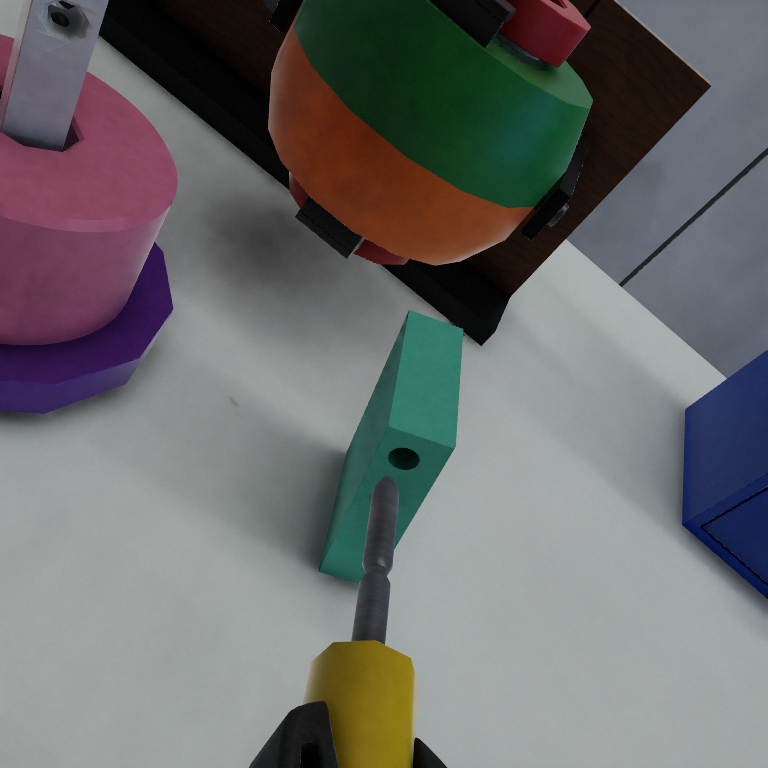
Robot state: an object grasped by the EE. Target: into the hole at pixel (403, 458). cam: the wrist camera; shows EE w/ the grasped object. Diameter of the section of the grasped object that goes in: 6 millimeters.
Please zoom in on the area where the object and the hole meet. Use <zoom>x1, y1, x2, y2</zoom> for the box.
<zoom>260, 350, 590, 680</zoom>
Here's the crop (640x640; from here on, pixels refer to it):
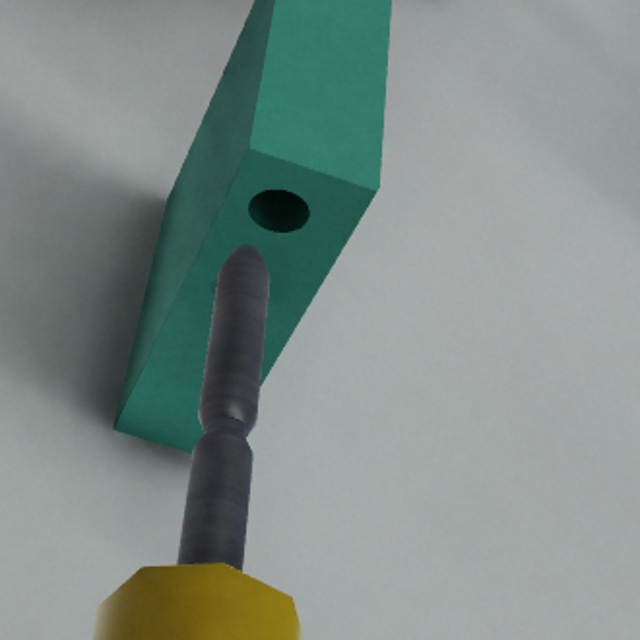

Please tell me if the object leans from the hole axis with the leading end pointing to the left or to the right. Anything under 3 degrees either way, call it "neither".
neither

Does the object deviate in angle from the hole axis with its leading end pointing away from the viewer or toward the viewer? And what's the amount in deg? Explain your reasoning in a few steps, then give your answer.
Leading end at [246, 254]
30 mm back along its center line: [222, 460]
If it were straight, that would be at [209, 479]
The difference has a component of 18.9 px toward the viewer
At about 5.68 px/mm, that's 18.9 / 5.68 = 3.3 mm
Its tail end leans asin(3.3 / 30) = 6° that way, so its leading end points away from the viewer
=> away, 6 degrees

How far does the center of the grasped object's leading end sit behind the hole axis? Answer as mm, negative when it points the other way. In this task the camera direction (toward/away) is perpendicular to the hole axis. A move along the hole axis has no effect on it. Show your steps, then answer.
Leading end at [246, 254], hole at [279, 211]
Gap along the axis ≈ 16.7 mm
Pushed straight in, it lands at [263, 156]
Its miss has a component of 52.0 px toward the viewer
Scale that way ≈ 5.46 px/mm
Offset = 52.0 / 5.46 = 9.5 mm
=> -9.5
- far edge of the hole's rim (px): [275, 232]
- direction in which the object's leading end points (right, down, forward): [0.08, -0.55, 0.83]
